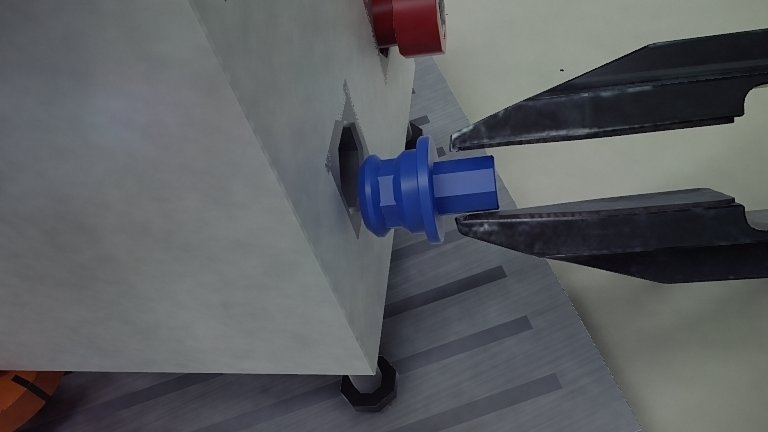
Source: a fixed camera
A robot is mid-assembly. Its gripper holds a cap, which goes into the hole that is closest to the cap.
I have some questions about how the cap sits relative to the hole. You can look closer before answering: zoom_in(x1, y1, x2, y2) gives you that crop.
zoom_in(330, 100, 590, 360)
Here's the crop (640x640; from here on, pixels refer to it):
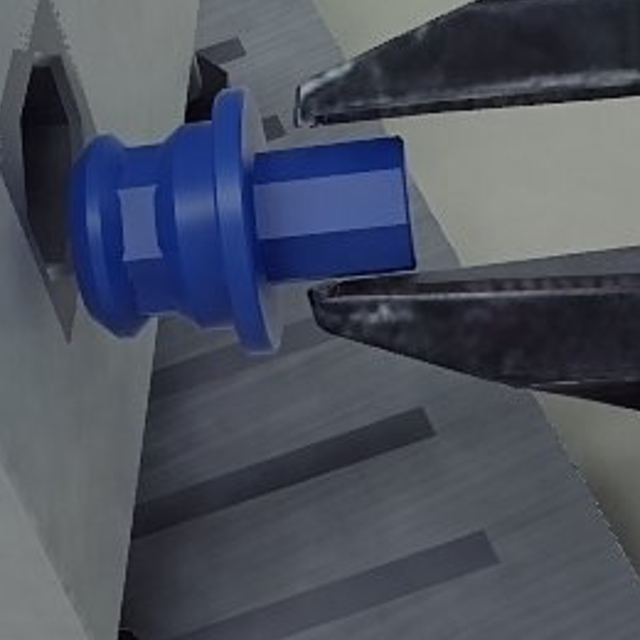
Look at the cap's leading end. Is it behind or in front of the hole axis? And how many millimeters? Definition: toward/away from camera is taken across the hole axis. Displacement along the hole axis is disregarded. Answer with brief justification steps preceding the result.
Leading end at [89, 239], hole at [53, 164]
Gap along the axis ≈ 4.9 mm
Pushed straight in, it lands at [36, 242]
Its miss has a component of 21.9 px toward the viewer
Scale that way ≈ 3.1 px/mm
Offset = 21.9 / 3.1 = 7.1 mm
Answer: 7.1 mm in front
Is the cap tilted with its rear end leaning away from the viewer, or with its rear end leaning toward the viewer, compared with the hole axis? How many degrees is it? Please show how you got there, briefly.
If it were straight, the cap would be seen about 75° from end-on
It's seen about 77° from end-on
Its rear end leans 77 - 75 = 2° away from the viewer, so its leading end points toward the viewer
Answer: 2° away
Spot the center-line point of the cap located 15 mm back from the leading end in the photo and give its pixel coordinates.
[257, 220]
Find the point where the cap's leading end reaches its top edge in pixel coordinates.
[78, 142]
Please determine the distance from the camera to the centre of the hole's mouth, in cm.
14.8 cm
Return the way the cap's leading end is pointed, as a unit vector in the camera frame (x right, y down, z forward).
[-0.97, 0.10, 0.20]
